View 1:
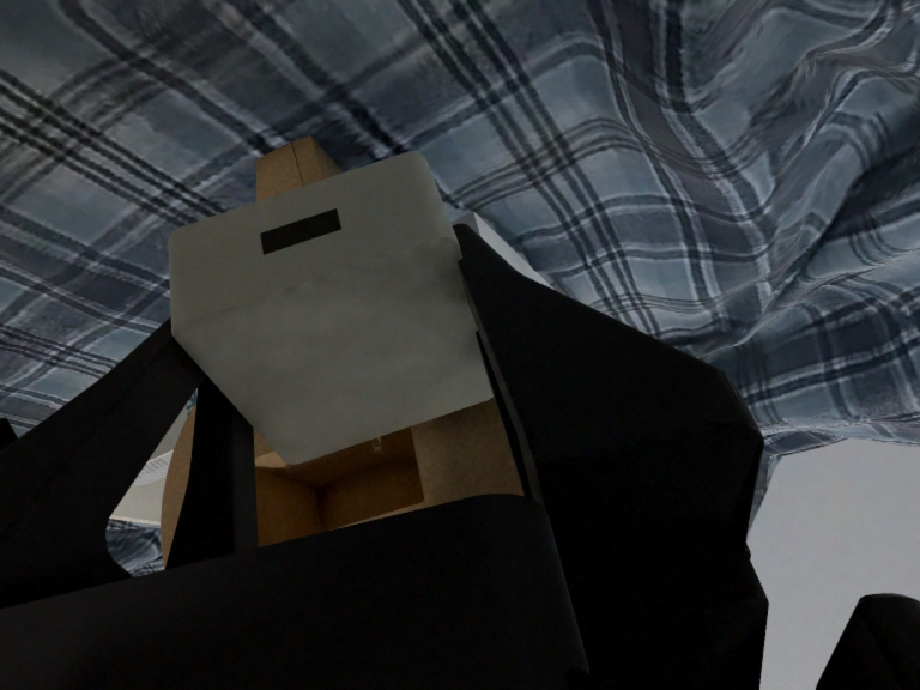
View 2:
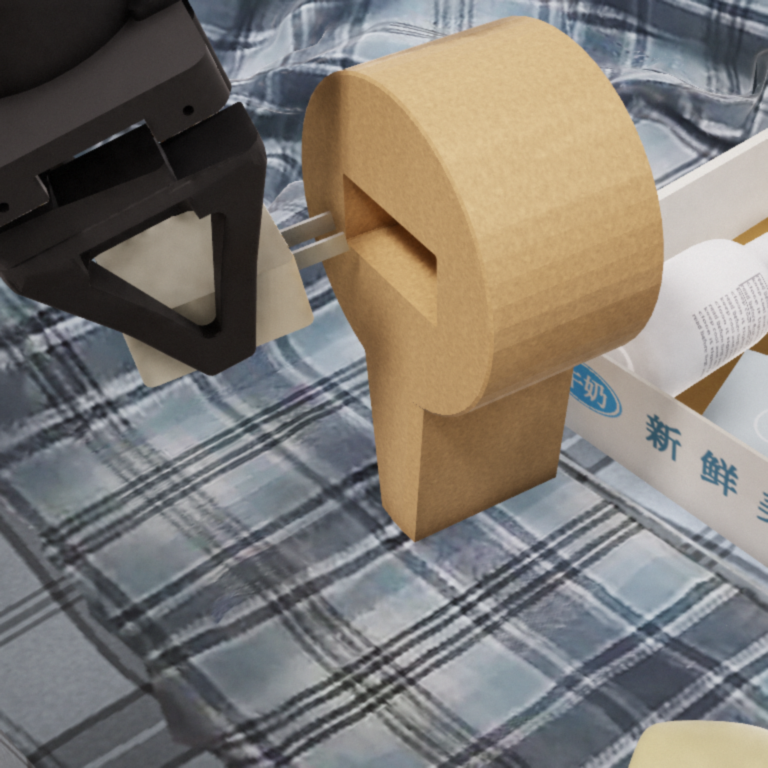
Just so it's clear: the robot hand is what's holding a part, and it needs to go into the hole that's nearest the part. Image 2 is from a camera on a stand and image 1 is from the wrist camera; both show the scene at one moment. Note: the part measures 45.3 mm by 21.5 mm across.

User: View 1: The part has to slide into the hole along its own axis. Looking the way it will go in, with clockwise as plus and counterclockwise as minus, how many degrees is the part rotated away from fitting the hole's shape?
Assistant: -6°
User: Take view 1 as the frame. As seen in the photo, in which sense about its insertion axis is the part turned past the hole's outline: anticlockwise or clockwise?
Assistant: anticlockwise
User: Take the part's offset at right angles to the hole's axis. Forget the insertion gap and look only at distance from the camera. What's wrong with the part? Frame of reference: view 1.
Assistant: Too close to the camera.
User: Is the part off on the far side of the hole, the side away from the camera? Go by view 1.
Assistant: No
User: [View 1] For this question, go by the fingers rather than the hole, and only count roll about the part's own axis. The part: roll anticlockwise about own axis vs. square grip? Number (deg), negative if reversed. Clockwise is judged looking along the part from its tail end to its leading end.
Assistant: 6
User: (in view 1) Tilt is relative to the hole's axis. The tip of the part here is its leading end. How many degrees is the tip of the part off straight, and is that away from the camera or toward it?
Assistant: 3°, away from the camera
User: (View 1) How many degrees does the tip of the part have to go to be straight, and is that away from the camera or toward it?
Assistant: 3°, toward the camera
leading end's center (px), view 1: (402, 427)
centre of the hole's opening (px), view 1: (326, 481)
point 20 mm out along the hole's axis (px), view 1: (279, 465)
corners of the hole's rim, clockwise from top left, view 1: (239, 463), (406, 406), (424, 501), (246, 555)
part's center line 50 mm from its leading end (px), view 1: (332, 293)
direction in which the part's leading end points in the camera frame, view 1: [0.18, 0.56, 0.81]
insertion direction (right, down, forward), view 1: [0.34, 0.34, 0.88]
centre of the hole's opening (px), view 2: (388, 248)
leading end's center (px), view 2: (339, 230)
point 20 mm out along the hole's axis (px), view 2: (324, 273)
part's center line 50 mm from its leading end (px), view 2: (171, 296)
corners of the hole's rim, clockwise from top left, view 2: (342, 172), (436, 256), (436, 328), (346, 242)
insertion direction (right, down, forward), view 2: [0.85, -0.35, 0.39]
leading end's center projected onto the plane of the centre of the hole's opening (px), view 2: (347, 227)
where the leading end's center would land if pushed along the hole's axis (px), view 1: (406, 429)
